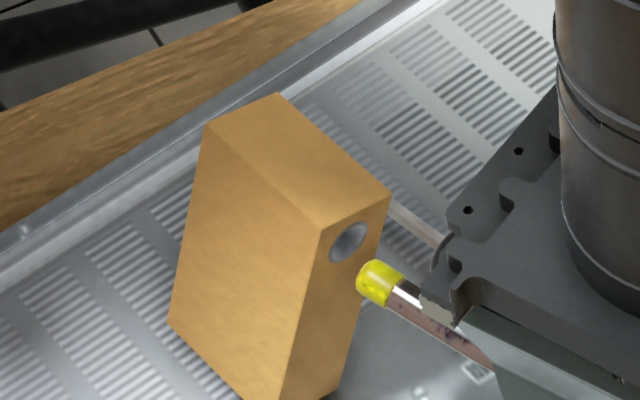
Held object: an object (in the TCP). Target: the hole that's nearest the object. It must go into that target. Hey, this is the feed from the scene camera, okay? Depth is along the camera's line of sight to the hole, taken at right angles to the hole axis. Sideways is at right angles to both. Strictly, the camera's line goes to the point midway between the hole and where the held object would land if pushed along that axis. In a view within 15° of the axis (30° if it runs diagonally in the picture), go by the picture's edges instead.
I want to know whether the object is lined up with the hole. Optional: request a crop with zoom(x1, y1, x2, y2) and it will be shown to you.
zoom(270, 180, 480, 390)
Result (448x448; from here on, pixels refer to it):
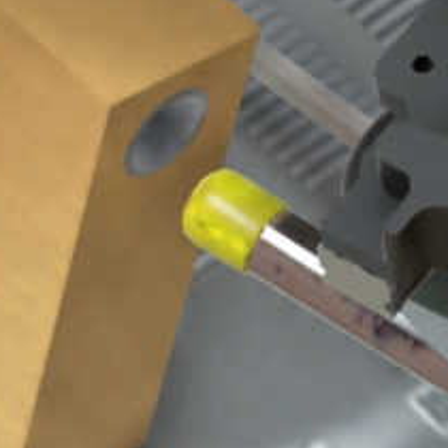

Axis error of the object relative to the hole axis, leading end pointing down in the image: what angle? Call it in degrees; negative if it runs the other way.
10

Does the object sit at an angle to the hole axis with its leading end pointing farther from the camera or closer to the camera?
closer

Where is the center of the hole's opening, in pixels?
(167, 132)

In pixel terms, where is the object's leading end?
(200, 198)

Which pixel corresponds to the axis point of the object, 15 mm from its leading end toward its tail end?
(296, 258)

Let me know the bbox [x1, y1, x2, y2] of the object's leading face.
[176, 164, 223, 231]

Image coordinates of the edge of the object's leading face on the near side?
(190, 188)

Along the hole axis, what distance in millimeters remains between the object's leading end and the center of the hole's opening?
9.1 mm

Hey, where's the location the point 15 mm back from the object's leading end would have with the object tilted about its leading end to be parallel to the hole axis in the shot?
(280, 271)

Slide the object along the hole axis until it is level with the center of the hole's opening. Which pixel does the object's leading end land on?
(152, 154)
